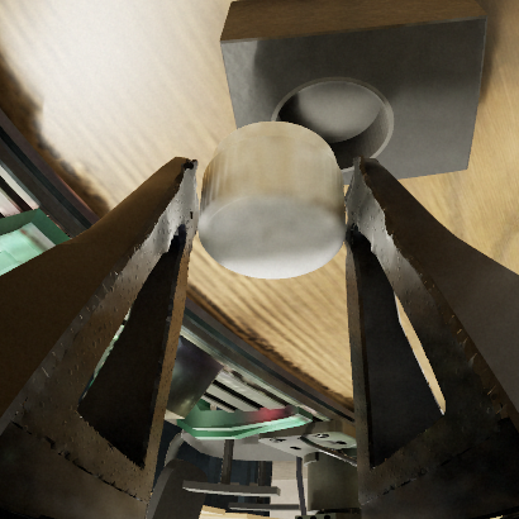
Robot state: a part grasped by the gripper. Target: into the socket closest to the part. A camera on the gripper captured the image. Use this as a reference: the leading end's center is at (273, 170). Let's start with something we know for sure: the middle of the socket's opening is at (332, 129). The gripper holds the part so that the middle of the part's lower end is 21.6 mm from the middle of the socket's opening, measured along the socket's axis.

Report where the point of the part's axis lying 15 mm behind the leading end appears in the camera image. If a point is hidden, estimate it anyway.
(272, 218)
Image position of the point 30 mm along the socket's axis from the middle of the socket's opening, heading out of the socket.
(341, 211)
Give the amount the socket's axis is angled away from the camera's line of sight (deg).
39
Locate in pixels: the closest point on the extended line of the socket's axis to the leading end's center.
(338, 185)
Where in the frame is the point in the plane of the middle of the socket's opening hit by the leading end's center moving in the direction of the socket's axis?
(276, 114)
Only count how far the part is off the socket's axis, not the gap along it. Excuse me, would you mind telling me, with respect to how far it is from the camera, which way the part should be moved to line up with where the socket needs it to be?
Farther from the camera
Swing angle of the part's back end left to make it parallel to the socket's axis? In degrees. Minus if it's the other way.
+1
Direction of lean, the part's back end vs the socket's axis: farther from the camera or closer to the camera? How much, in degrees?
1 deg closer
